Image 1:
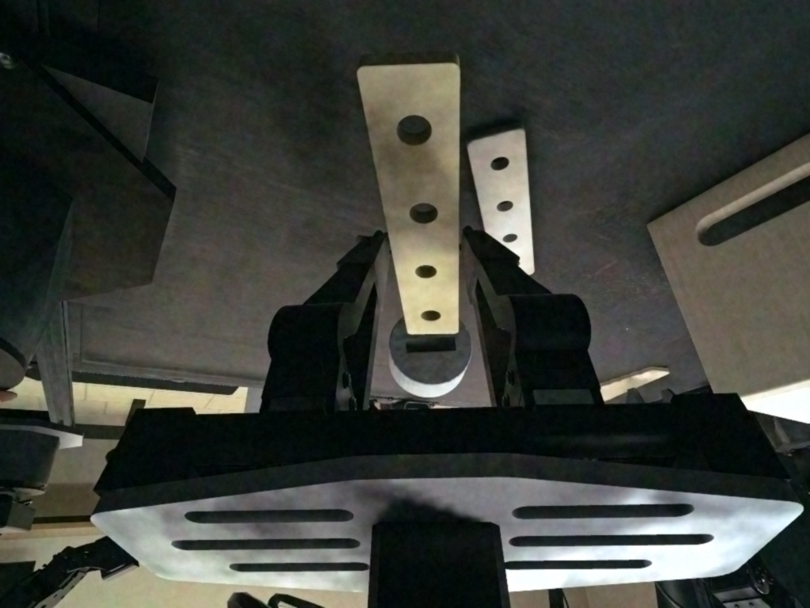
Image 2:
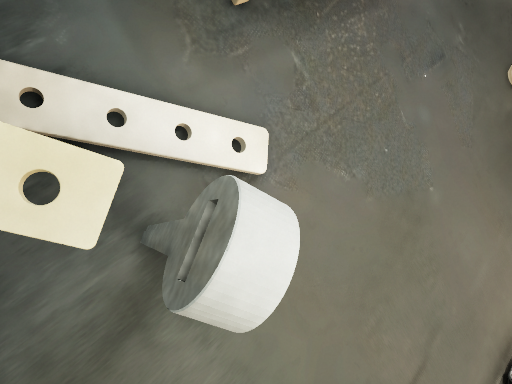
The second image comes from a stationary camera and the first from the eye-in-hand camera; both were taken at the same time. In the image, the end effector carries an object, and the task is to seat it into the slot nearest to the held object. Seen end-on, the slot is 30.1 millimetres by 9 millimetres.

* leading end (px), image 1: (433,329)
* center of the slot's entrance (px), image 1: (430,344)
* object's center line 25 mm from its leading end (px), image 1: (431,304)
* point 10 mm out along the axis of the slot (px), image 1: (432,338)
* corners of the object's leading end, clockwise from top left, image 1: (408,325), (457,323), (458,333), (408,335)
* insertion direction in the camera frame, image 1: [-0.04, 0.46, 0.89]
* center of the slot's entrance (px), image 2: (197,238)
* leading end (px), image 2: (111,205)
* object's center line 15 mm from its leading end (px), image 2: (57,190)
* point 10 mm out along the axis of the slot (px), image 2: (171,227)
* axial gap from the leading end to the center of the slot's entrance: 31.0 mm
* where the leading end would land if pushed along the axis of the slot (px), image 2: (199,244)
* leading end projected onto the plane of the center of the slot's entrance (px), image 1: (428,350)
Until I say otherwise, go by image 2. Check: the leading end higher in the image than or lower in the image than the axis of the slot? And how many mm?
1.3 mm lower
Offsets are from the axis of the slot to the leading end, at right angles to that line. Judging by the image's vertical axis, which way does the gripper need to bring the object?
Up
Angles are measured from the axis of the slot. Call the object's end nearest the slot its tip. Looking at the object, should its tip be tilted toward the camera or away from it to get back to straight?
away
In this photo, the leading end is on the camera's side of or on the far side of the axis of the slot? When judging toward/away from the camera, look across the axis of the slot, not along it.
camera's side
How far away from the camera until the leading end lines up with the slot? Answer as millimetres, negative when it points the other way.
4.0
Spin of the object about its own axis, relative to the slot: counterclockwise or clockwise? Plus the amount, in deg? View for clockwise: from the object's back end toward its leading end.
4 degrees clockwise
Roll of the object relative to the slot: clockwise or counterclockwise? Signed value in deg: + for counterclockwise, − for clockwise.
-4
